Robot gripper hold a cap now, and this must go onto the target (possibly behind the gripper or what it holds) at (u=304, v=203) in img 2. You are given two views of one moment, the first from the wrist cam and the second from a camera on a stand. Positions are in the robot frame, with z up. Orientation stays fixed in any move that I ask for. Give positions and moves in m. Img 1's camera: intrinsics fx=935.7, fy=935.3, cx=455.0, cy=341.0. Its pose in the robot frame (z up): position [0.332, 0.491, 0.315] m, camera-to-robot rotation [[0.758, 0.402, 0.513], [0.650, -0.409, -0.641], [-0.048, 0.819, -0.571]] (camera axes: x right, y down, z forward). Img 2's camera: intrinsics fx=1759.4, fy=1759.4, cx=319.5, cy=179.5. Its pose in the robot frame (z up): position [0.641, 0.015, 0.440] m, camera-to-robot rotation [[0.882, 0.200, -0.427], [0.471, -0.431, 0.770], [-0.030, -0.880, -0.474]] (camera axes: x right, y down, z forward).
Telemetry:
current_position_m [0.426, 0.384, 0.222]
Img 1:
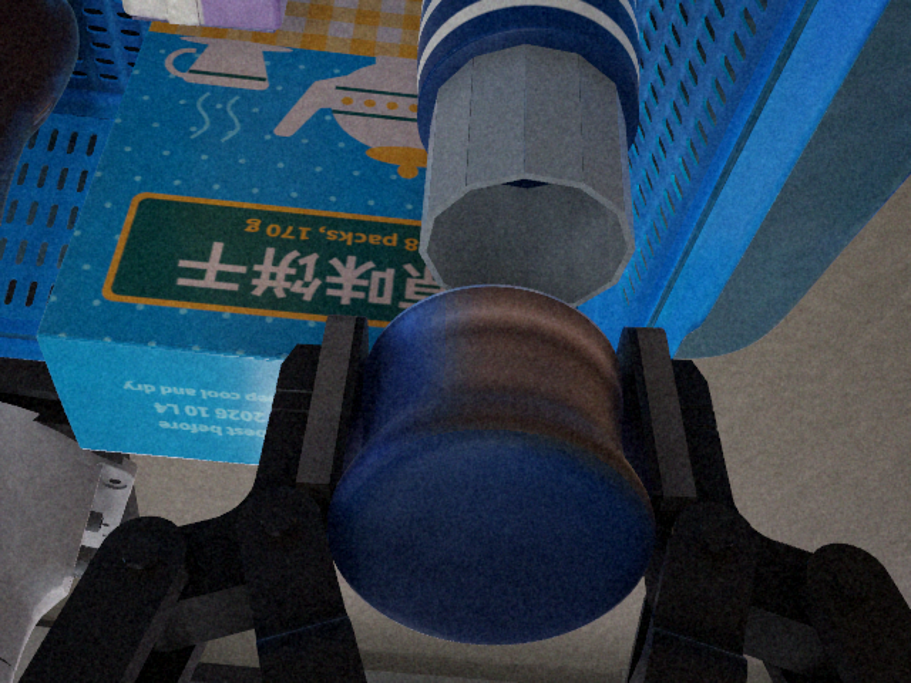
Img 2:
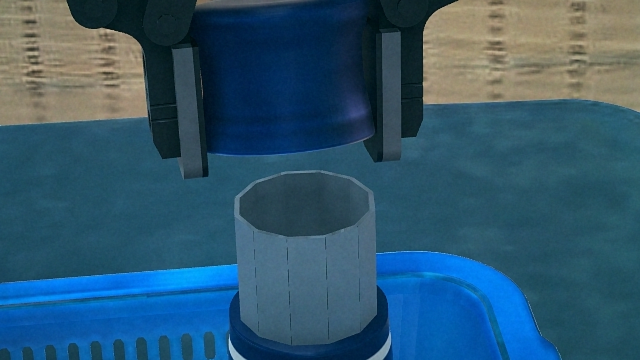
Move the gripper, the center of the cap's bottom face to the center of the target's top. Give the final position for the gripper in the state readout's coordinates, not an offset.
[0.424, 0.395, 0.196]

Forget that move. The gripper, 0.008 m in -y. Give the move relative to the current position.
[0.000, -0.008, 0.000]
